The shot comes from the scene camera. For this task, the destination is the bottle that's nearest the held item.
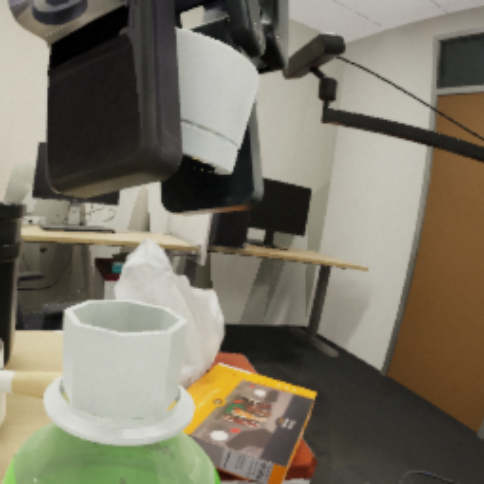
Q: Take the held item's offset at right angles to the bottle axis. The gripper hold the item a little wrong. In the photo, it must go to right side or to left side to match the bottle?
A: Left side
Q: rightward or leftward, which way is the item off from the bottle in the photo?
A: rightward
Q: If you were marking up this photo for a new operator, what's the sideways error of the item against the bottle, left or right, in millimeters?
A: Right, 2.3 mm
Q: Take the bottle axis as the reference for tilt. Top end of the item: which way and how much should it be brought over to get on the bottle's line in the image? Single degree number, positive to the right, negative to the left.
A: -9°
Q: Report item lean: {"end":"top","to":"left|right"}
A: {"end":"top","to":"right"}
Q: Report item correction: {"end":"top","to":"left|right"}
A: {"end":"top","to":"left"}
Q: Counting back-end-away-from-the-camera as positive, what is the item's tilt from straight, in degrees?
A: -2 degrees
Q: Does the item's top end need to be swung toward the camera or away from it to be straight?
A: The top end needs to be swung away from the camera.
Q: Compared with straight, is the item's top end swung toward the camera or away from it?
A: The top end is swung toward the camera.
